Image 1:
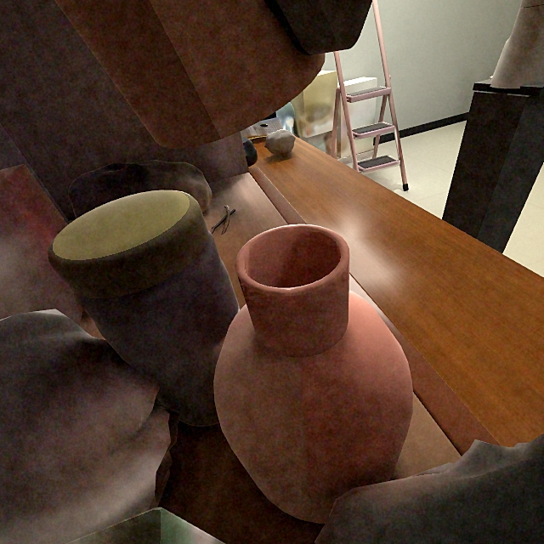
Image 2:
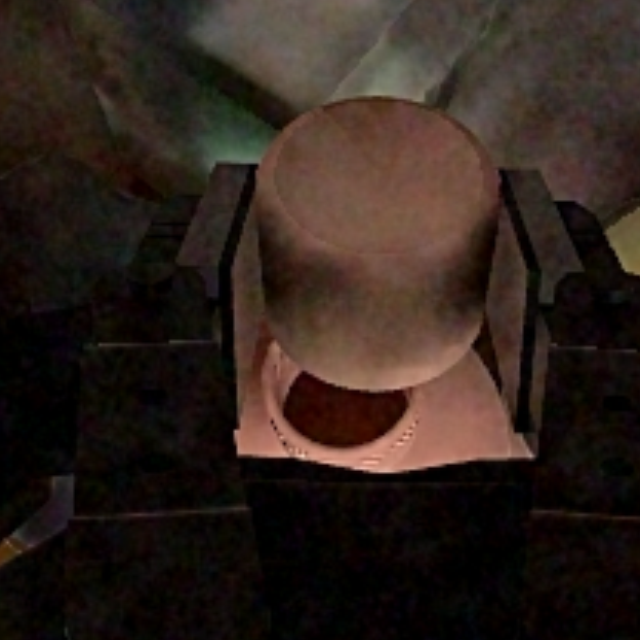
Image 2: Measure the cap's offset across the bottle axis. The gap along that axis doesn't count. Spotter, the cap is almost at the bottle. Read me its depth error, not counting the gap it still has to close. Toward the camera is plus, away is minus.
-2.6 mm
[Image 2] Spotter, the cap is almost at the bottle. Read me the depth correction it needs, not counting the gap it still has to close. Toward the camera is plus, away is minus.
+2.6 mm
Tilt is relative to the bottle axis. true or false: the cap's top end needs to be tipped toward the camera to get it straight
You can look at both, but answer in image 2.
true
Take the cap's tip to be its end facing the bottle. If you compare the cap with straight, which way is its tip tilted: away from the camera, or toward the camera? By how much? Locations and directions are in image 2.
Toward the camera, 17 degrees
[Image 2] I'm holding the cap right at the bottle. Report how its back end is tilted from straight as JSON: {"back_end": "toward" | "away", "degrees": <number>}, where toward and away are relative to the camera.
{"back_end": "away", "degrees": 17}
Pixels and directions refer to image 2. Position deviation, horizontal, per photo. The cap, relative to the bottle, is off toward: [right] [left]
Right
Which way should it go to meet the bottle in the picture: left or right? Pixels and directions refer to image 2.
Left
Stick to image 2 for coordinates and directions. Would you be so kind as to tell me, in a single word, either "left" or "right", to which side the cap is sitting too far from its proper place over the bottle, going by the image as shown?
right
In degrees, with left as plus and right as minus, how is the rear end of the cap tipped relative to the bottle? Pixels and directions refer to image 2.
-2°
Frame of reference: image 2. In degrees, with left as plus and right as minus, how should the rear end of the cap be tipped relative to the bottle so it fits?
+2°
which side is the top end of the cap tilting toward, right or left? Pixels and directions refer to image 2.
right
